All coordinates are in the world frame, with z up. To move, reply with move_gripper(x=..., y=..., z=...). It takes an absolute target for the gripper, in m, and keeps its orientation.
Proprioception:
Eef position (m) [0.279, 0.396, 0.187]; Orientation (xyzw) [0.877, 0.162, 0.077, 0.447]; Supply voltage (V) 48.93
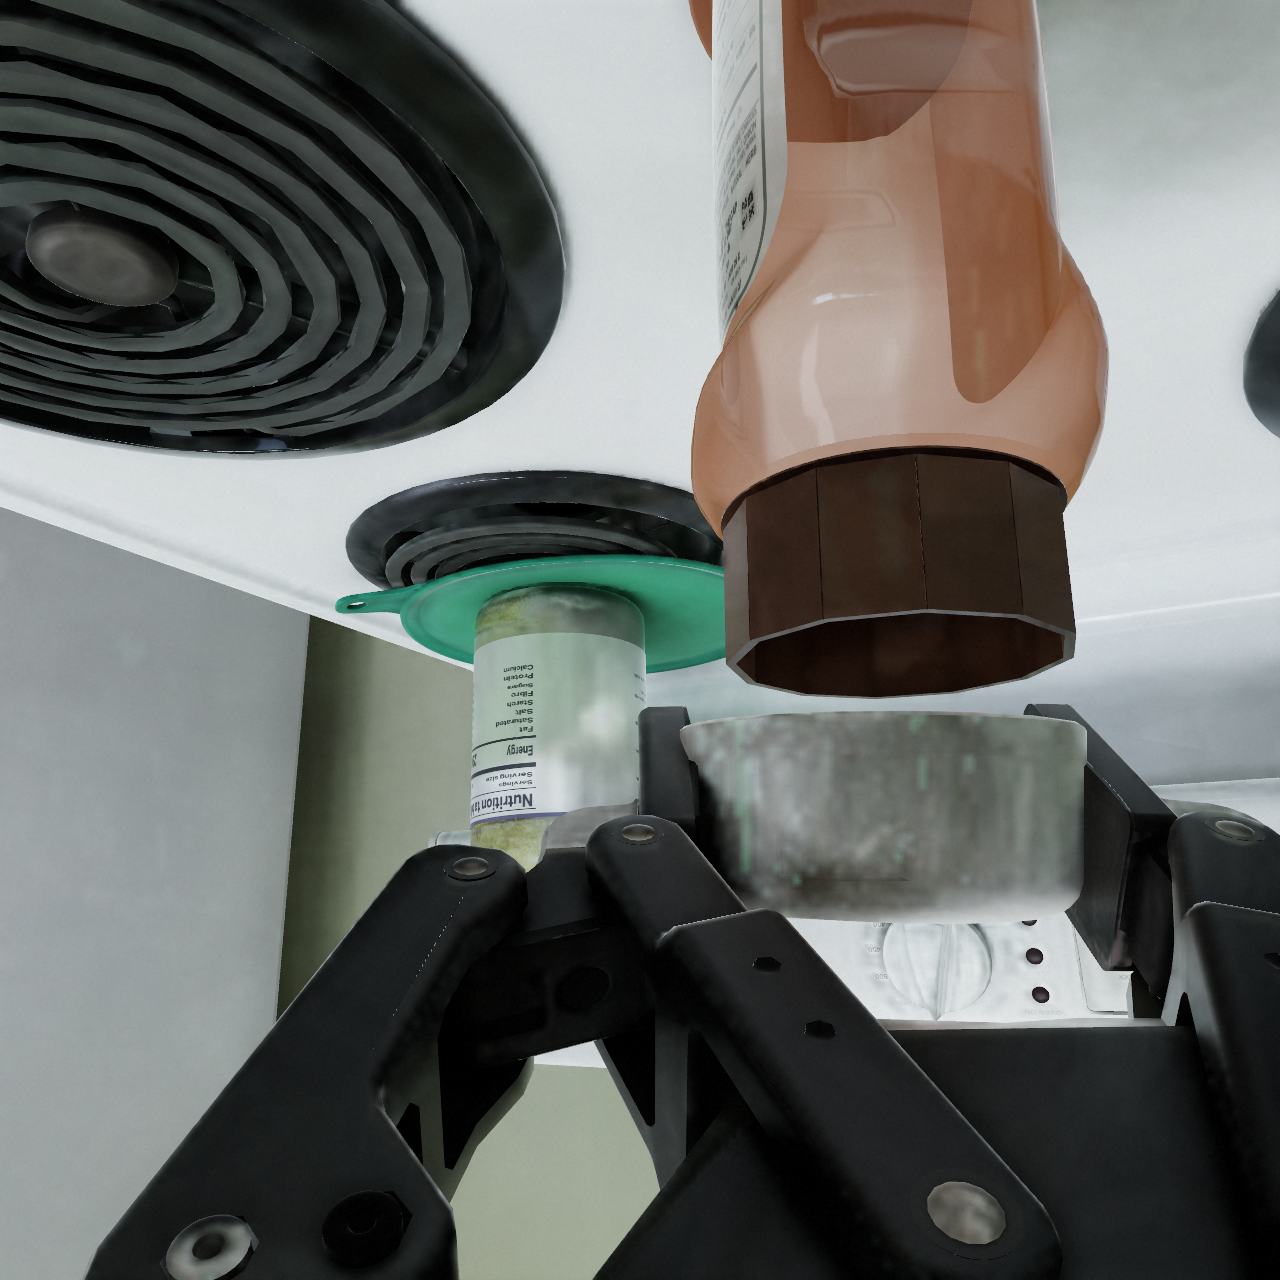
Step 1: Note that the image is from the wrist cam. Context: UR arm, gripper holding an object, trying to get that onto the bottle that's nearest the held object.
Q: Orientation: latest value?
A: [0.877, 0.162, 0.077, 0.447]
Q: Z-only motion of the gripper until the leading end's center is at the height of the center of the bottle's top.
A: move_gripper(x=0.279, y=0.396, z=0.177)
